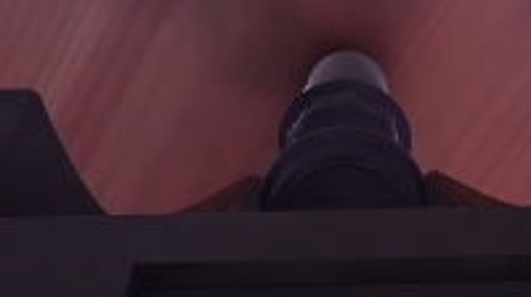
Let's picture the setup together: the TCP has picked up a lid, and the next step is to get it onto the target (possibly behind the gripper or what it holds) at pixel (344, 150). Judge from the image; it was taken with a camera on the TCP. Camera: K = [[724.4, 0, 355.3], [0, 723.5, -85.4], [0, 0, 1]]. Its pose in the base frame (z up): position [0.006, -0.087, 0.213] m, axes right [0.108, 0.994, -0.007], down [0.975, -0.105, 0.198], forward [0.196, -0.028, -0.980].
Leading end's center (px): [343, 203]
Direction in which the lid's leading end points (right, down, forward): [-0.03, -0.19, 0.98]
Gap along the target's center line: 34.5 mm
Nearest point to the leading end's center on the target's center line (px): [341, 233]
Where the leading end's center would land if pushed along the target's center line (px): [346, 125]
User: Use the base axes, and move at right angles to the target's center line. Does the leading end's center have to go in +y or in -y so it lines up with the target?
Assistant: -y
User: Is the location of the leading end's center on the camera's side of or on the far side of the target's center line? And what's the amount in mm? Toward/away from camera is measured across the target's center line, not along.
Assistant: Camera's side, 7.1 mm
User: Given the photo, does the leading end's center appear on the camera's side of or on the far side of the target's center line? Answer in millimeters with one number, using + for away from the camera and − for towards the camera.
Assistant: -7.1
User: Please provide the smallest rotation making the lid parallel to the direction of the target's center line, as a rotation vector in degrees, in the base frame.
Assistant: [2, 0, 0]
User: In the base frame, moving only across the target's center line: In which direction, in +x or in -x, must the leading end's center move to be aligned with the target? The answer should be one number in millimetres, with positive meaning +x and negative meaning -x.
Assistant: 7.0
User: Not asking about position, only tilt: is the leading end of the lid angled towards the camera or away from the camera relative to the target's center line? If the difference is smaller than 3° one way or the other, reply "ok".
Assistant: ok
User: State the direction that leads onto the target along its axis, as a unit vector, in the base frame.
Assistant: [0.00, 0.00, -1.00]
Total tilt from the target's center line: 2°
